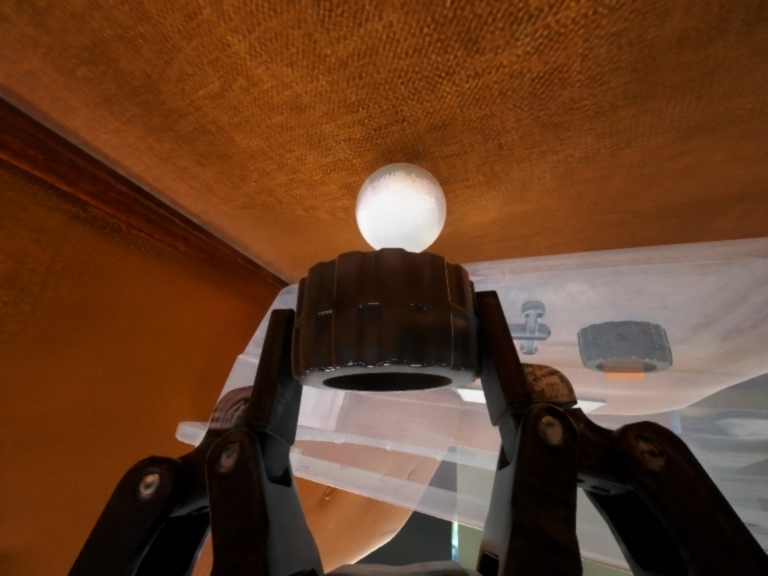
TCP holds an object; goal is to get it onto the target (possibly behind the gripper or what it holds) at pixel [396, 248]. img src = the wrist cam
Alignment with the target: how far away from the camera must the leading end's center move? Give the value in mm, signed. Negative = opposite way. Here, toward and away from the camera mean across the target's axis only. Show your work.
Leading end at x=385, y=293, target at x=396, y=248
Gap along the axis ≈ 17.8 mm
Pushed straight on, it lands at x=390, y=251
Its miss has a component of 4.0 px away from the camera
Scale that way ≈ 1.44 px/mm
Offset = 4.0 / 1.44 = 2.8 mm
So: -2.8

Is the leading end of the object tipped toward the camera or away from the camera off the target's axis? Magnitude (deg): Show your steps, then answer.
Leading end at x=385, y=293
30 mm back along its center line: x=387, y=378
If it were straight, that would be at x=377, y=378
The difference has a component of 0.0 px toward the camera
At about 0.5 px/mm, that's 0.0 / 0.5 = 0.0 mm
Its tail end leans asin(0.0 / 30) = 0° that way
So: 0°

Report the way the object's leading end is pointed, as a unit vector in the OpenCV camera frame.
[-0.01, -0.90, 0.44]
